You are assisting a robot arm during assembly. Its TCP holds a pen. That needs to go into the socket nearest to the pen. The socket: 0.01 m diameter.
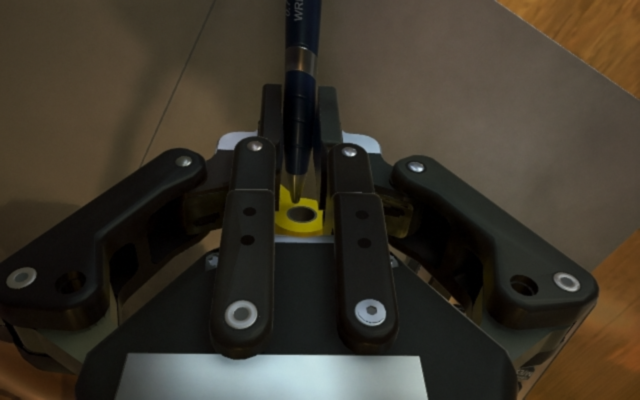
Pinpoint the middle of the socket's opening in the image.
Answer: x=301, y=214
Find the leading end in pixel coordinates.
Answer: x=295, y=201
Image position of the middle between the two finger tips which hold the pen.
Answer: x=298, y=111
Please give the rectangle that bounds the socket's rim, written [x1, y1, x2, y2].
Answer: [289, 207, 314, 221]
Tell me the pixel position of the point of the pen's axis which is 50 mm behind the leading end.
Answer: x=300, y=79
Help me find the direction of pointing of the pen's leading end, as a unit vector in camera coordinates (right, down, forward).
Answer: [-0.06, 0.81, 0.59]
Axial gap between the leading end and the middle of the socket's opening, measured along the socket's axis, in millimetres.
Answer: 3.0 mm
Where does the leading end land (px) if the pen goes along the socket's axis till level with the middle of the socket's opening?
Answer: x=295, y=208
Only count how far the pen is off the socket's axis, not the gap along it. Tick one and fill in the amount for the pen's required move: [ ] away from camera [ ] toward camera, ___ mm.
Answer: Toward camera, 3.8 mm
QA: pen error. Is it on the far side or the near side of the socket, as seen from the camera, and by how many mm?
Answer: Far side, 3.8 mm
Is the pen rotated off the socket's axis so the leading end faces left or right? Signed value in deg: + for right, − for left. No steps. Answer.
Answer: 0
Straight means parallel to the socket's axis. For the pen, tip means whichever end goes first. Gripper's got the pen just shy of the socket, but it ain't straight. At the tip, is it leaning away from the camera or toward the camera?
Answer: Away
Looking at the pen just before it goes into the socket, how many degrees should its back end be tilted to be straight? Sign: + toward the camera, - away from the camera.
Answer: -4°
